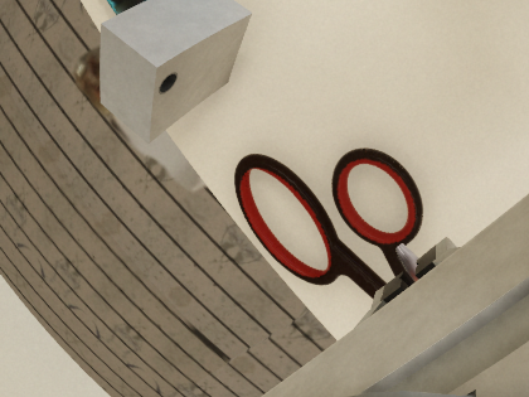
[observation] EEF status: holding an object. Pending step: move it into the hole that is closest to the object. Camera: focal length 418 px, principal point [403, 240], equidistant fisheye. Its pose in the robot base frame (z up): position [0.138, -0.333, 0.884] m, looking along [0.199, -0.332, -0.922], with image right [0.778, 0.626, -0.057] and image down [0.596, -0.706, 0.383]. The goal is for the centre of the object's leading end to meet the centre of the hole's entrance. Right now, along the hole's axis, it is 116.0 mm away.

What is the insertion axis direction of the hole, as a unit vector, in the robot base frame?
[-1.00, 0.00, 0.00]
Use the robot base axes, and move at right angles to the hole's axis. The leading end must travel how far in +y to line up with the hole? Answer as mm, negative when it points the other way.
-5
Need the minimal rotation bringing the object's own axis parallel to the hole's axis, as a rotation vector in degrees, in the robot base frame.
[0, 18, 8]
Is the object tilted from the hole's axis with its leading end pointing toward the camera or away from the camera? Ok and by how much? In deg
away, 14.3 degrees
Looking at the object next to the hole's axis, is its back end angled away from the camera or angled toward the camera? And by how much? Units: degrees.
toward, 14.3 degrees
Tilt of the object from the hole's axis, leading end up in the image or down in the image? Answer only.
up
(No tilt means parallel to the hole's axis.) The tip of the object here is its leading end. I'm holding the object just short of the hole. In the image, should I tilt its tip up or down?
Down
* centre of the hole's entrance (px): [168, 83]
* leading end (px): [398, 245]
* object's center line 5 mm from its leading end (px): [406, 255]
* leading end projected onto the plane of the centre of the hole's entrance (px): [172, 72]
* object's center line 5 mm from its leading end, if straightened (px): [408, 253]
